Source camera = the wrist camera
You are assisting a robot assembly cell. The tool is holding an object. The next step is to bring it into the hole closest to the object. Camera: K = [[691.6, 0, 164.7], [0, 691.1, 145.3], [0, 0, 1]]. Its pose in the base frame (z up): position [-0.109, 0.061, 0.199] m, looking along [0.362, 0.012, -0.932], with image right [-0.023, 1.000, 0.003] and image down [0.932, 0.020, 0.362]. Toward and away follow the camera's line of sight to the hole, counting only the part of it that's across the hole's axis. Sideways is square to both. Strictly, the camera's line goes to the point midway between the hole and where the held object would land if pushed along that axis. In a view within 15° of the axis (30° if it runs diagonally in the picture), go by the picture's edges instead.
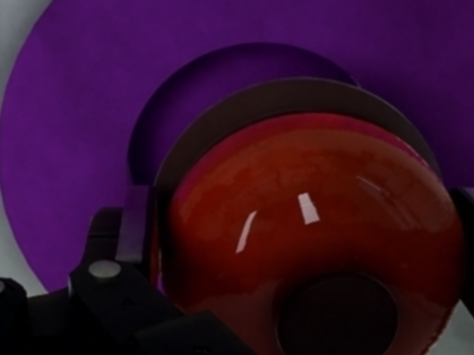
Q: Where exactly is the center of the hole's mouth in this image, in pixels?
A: [255, 172]
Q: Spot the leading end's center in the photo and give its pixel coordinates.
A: [292, 218]
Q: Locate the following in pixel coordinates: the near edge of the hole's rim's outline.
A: [212, 50]
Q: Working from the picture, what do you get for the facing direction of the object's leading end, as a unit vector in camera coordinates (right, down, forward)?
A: [-0.01, -0.35, 0.94]
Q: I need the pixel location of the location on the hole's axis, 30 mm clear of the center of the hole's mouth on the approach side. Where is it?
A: [271, 223]
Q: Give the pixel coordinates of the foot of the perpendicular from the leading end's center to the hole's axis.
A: [268, 213]
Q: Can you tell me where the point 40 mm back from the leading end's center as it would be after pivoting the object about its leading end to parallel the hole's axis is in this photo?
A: [329, 316]
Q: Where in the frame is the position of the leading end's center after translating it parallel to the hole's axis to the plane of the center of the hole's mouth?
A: [276, 177]
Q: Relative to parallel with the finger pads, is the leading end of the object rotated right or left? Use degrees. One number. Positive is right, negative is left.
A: -1
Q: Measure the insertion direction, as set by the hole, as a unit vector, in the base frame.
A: [0.00, 0.00, -1.00]
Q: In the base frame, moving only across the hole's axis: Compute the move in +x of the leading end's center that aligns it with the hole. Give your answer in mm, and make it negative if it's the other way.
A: -1.3
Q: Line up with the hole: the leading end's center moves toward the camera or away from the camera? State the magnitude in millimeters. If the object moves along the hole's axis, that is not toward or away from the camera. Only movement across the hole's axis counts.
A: toward, 3.4 mm
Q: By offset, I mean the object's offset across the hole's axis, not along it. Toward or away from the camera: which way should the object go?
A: Toward the camera
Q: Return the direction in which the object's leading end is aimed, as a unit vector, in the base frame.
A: [0.01, -0.01, -1.00]
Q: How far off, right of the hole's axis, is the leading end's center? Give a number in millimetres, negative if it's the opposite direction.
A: 5.1
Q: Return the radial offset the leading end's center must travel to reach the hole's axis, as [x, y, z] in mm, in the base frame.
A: [-1.3, -6.0, 0.0]
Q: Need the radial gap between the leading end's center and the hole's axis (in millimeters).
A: 6.1 mm
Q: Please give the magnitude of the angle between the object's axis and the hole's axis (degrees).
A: 1 deg
